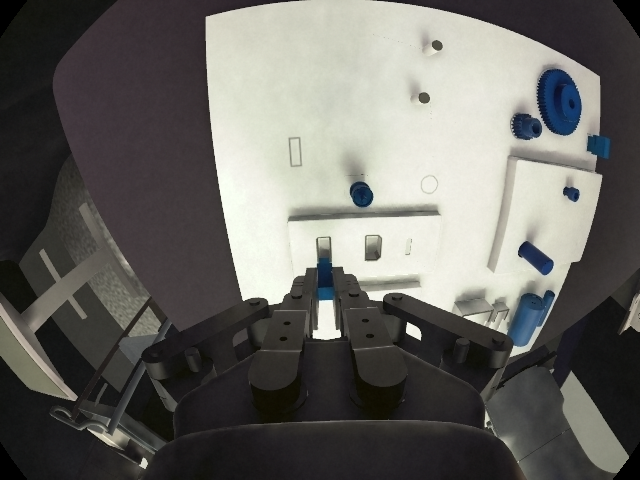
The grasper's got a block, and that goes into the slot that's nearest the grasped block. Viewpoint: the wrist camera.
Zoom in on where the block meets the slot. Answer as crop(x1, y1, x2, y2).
crop(260, 210, 360, 310)
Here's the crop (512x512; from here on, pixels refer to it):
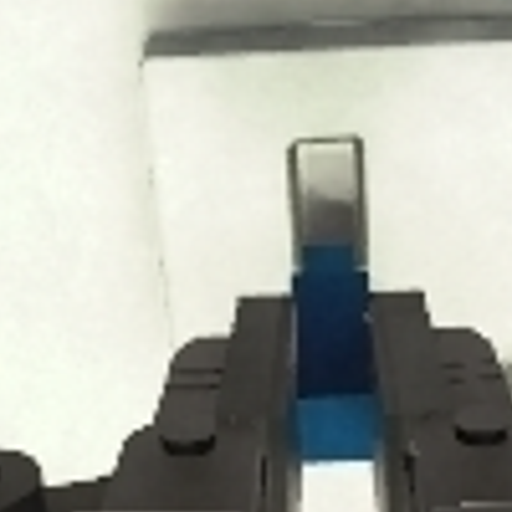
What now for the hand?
It's lined up and straight, so push it straight in.
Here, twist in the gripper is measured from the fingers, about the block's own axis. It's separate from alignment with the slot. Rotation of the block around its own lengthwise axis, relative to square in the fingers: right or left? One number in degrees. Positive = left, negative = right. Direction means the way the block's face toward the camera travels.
3
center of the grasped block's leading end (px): (333, 303)
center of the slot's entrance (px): (329, 207)
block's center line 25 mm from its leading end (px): (340, 425)
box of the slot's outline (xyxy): [295, 142, 361, 268]
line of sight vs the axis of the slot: 28°
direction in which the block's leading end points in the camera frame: [-0.01, -0.45, 0.89]
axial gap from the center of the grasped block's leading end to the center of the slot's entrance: 27 mm
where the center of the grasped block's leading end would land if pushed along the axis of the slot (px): (329, 206)
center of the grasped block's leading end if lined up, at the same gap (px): (333, 303)
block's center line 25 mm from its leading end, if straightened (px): (339, 419)
